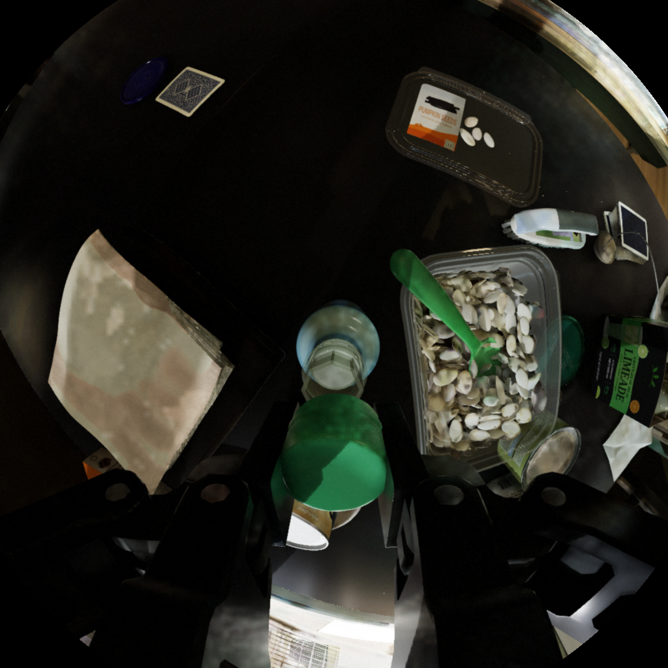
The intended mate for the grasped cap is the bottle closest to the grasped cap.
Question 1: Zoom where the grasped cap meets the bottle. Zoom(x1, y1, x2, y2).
zoom(260, 340, 440, 520)
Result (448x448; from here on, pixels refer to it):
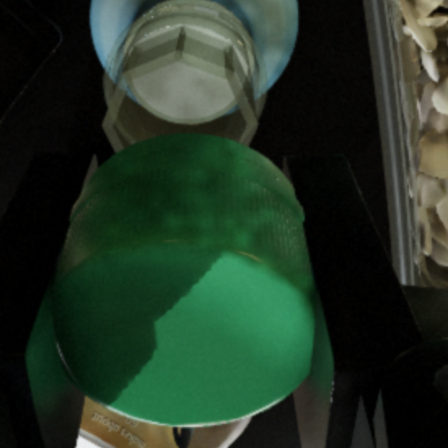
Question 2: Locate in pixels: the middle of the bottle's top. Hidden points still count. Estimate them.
(179, 125)
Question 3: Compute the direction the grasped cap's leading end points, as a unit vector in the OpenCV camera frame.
[0.03, -0.26, 0.97]
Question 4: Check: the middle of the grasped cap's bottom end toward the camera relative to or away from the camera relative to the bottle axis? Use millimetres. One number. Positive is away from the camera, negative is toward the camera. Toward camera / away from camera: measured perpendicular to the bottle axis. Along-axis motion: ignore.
5.1
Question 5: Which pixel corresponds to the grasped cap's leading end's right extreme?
(301, 238)
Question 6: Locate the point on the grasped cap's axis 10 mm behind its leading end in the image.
(186, 289)
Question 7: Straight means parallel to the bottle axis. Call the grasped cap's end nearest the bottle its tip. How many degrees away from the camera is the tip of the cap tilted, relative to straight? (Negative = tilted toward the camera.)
-6°
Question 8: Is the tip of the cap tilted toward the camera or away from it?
toward
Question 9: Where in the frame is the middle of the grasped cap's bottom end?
(188, 231)
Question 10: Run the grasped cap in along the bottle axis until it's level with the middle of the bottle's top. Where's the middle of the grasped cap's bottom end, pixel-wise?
(193, 161)
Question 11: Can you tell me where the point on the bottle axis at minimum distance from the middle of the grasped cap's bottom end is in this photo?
(171, 189)
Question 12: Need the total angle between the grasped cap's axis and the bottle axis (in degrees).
6
